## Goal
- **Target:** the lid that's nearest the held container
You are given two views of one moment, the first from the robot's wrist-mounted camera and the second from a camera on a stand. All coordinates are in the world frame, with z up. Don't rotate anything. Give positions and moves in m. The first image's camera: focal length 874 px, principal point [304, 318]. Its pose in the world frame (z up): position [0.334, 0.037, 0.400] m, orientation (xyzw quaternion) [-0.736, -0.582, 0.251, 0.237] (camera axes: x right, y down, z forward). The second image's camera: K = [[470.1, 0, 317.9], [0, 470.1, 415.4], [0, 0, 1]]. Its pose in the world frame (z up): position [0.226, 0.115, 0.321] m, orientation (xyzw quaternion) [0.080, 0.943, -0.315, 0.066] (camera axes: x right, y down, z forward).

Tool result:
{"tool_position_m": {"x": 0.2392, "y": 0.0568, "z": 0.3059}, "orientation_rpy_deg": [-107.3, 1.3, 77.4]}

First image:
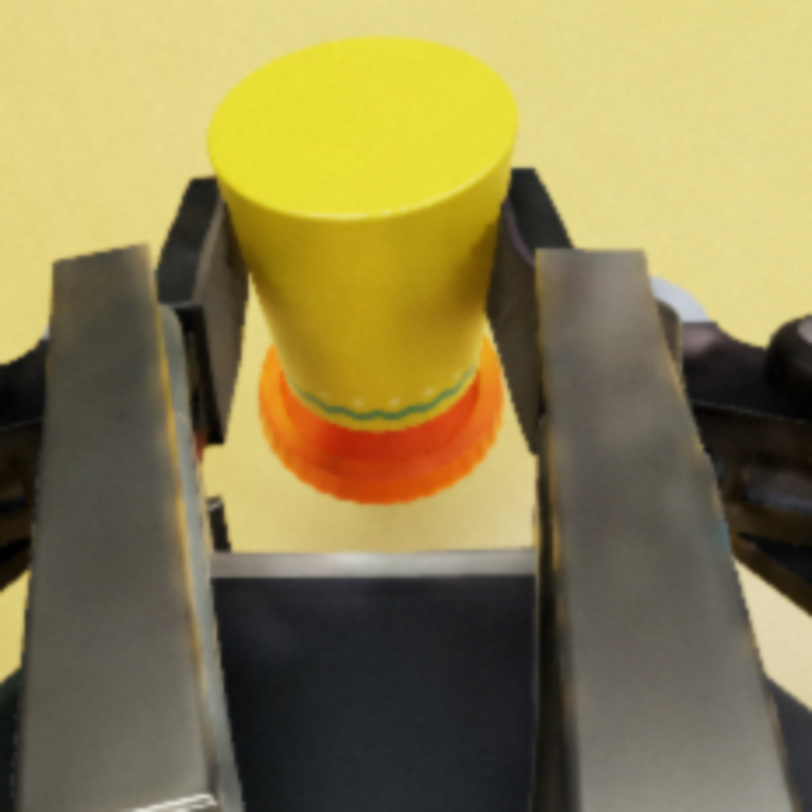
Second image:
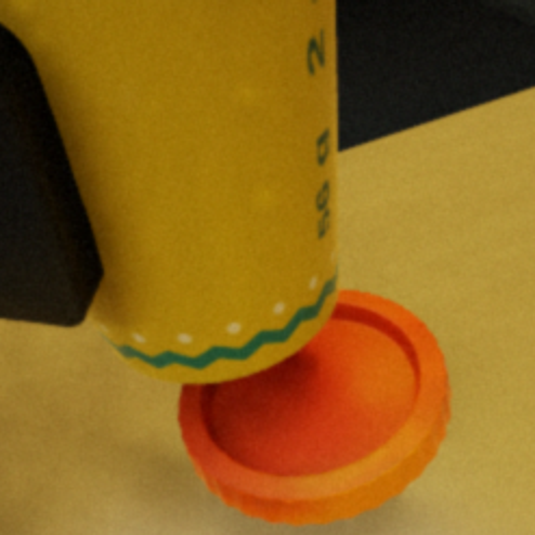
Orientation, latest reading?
[-107.3, 1.3, 77.4]
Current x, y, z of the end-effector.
{"x": 0.2392, "y": 0.0568, "z": 0.3059}
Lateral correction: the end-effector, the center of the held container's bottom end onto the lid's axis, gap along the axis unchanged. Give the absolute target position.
{"x": 0.2306, "y": 0.0583, "z": 0.3059}
